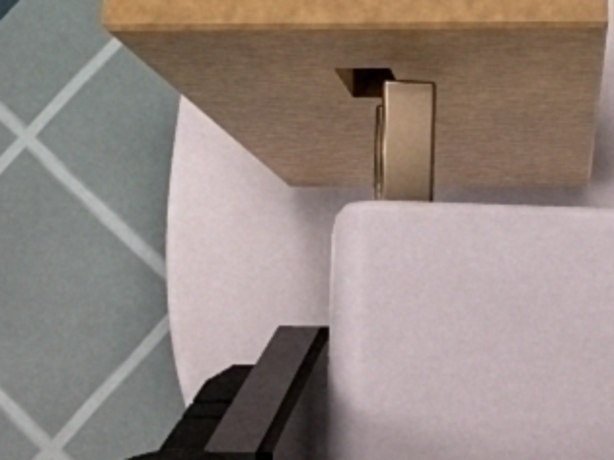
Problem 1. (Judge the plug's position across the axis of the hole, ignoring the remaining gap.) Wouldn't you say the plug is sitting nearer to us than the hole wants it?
Yes
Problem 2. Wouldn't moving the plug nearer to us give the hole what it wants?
No
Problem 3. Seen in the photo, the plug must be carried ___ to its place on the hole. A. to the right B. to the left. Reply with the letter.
B
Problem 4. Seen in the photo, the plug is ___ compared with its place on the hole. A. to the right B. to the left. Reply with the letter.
A
